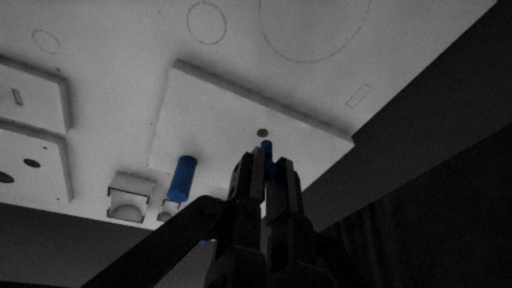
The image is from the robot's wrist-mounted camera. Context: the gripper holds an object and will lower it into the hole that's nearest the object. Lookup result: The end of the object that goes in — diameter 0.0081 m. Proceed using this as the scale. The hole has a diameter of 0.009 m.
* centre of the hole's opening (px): (262, 133)
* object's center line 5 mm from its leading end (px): (266, 148)
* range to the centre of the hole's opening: 16.9 cm
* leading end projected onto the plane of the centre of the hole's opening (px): (265, 127)
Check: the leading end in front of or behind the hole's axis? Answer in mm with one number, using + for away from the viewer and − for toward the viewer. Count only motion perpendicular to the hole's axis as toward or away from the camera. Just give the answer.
-6.2
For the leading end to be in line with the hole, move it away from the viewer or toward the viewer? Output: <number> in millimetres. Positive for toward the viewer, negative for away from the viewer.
-6.2
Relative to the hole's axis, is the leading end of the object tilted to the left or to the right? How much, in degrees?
Unclear from this view: somewhere between 15 degrees left and 16 degrees right. A closer look or another angle would help.
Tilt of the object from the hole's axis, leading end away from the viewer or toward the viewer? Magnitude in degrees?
Unclear from this view: somewhere between 28 degrees toward and 6 degrees away. A closer look or another angle would help.
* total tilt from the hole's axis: 3 degrees
